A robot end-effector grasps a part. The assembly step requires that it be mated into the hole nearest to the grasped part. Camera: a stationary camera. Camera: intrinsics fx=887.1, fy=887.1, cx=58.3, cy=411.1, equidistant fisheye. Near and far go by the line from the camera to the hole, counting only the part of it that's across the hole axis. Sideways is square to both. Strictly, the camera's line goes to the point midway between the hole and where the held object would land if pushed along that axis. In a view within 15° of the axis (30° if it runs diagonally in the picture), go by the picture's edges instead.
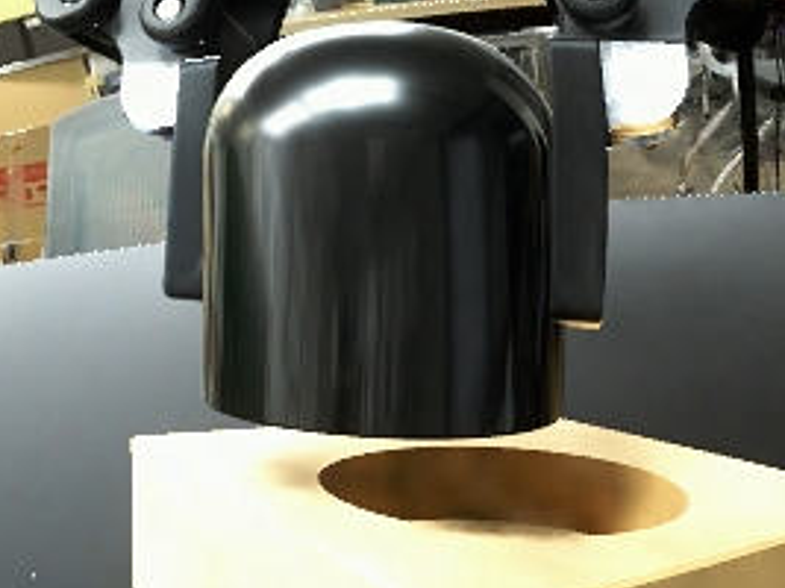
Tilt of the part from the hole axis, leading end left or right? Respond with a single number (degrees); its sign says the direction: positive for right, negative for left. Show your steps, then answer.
Leading end at x=381, y=400
50 mm back along its center line: x=380, y=52
If it were straight, that would be at x=374, y=55
The difference has a component of 6.2 px right
At about 6.84 px/mm, that's 6.2 / 6.84 = 0.9 mm
Its tail end leans asin(0.9 / 50) = 1° that way, so its leading end points left
So: -1
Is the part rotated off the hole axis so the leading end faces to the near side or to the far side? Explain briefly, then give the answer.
Leading end at x=381, y=400
50 mm back along its center line: x=380, y=52
If it were straight, that would be at x=374, y=55
The difference has a component of 3.0 px to the near side
At about 1.75 px/mm, that's 3.0 / 1.75 = 1.7 mm
Its tail end leans asin(1.7 / 50) = 2° that way, so its leading end points to the far side
So: far side
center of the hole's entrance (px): x=504, y=482
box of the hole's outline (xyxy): [318, 445, 689, 537]
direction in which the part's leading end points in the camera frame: [0.02, 0.98, 0.19]
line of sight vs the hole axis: 77 degrees
